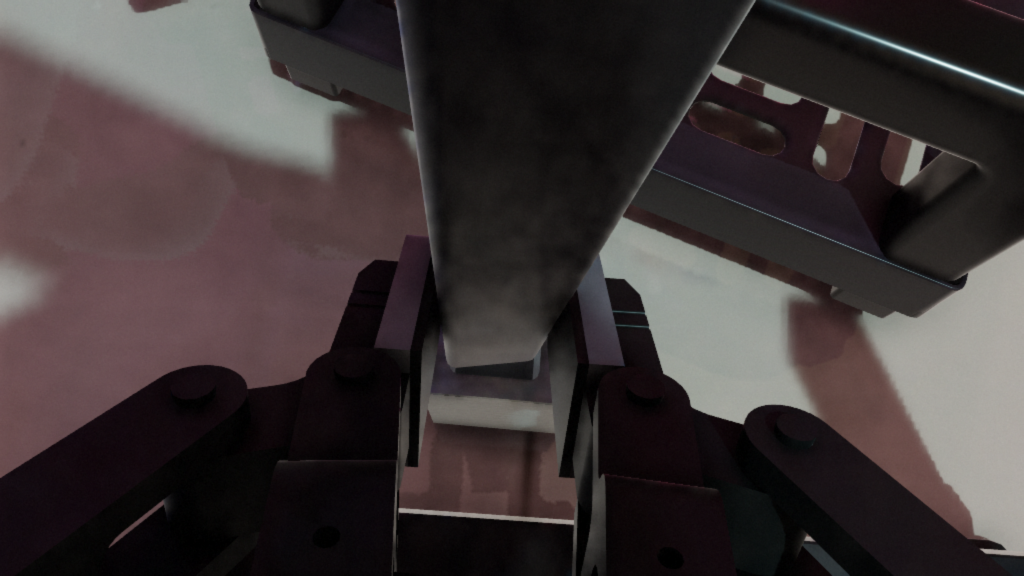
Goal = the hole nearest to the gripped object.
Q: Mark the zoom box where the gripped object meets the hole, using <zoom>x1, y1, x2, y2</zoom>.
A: <zoom>270, 100, 620, 450</zoom>
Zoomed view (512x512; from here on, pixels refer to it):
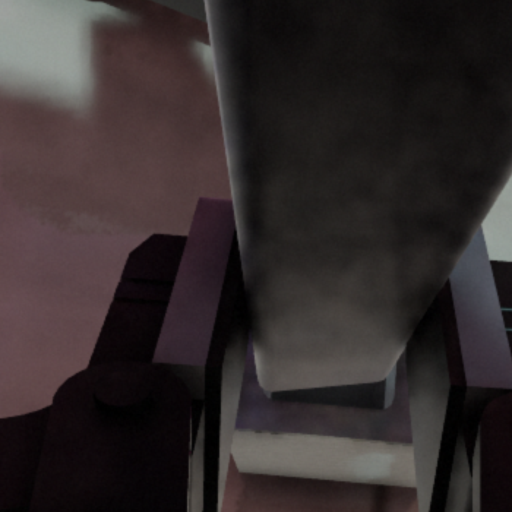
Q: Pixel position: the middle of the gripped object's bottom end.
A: (319,322)
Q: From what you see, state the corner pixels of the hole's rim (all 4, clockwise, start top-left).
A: (275,273), (402,285), (393,410), (261,399)
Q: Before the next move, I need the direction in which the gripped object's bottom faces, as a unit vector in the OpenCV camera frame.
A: [-0.06, 0.24, 0.97]
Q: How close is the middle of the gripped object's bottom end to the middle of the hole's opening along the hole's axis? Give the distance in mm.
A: Unclear when looking along the axis: about 6 to 26 mm. A side view would help.
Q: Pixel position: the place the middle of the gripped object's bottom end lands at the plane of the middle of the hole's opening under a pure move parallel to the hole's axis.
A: (318,338)
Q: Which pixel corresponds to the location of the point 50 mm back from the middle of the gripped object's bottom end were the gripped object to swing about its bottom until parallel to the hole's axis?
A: (323,207)
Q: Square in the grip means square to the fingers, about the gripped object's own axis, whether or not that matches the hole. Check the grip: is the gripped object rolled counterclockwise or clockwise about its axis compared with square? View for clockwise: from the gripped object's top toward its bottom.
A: Counterclockwise
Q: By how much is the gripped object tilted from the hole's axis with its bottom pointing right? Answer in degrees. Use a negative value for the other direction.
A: -1
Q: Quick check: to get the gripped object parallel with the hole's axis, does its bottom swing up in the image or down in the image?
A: Down
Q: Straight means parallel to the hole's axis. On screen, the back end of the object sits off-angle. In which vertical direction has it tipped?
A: Down
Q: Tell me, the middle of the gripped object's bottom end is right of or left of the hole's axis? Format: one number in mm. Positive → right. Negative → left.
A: -2.5
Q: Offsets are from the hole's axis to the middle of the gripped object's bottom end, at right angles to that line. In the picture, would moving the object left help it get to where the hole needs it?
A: No
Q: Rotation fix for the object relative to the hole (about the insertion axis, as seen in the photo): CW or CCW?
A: CW
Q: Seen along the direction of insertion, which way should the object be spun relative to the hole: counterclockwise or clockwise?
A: It should be spun clockwise.
